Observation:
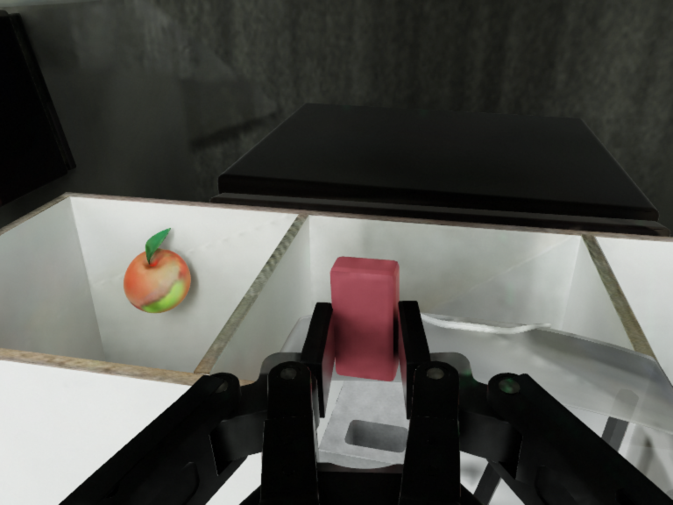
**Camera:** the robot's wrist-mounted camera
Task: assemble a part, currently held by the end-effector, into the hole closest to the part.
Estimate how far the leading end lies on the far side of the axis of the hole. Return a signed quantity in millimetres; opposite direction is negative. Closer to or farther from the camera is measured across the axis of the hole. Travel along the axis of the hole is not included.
-5.5

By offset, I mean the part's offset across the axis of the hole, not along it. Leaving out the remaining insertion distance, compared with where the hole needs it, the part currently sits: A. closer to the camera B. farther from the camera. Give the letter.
A

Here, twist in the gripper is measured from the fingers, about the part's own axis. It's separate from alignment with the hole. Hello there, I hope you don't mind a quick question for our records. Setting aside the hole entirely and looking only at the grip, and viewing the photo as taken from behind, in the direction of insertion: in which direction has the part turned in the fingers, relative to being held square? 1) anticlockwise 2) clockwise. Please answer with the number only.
2

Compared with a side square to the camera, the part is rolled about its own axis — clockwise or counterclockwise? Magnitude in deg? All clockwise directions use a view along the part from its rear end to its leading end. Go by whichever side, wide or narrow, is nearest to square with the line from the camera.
13° clockwise

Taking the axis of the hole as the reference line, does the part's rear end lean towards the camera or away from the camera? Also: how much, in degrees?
1° towards

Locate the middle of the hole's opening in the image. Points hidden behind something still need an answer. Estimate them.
(376, 435)

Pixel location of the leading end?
(367, 370)

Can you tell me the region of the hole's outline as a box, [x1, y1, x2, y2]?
[343, 418, 409, 453]

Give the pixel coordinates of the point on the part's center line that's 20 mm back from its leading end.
(366, 324)

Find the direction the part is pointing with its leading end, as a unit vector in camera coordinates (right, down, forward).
[0.05, 0.89, 0.45]

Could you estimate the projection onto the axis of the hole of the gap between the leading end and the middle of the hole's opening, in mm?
36.6

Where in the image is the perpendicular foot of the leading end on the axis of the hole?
(377, 361)

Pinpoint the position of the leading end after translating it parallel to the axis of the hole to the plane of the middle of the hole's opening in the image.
(367, 445)
